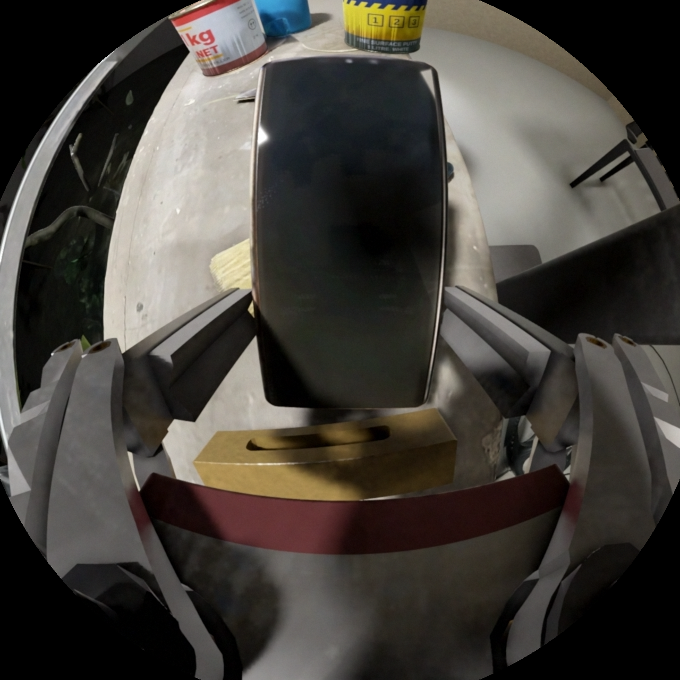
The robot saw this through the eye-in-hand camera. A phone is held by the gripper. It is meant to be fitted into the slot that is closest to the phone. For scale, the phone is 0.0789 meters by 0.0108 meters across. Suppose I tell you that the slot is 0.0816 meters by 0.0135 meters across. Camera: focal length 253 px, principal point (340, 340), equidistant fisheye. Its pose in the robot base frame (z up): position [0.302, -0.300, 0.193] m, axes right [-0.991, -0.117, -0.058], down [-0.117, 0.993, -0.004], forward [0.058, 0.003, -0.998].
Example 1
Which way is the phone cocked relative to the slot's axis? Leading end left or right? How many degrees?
Left, 8°

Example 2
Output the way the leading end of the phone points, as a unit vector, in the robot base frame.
[-0.09, 0.93, -0.35]

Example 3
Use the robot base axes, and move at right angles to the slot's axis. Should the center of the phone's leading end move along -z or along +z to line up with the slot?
-z

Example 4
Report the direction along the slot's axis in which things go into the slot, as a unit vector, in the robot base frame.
[-0.25, 0.94, -0.23]

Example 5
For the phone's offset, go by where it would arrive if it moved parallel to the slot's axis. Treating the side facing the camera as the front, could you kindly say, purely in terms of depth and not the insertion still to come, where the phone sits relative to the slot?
In front of it

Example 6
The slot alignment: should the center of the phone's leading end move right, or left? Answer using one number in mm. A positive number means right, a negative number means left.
-19.4

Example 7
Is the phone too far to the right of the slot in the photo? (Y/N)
Y

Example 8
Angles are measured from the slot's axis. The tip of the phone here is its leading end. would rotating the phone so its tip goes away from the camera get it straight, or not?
no

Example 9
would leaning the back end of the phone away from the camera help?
yes
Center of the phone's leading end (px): (346, 404)
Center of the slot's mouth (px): (315, 440)
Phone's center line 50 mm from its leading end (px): (348, 299)
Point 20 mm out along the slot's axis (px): (307, 408)
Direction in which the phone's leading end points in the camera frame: [0.00, 0.94, 0.35]
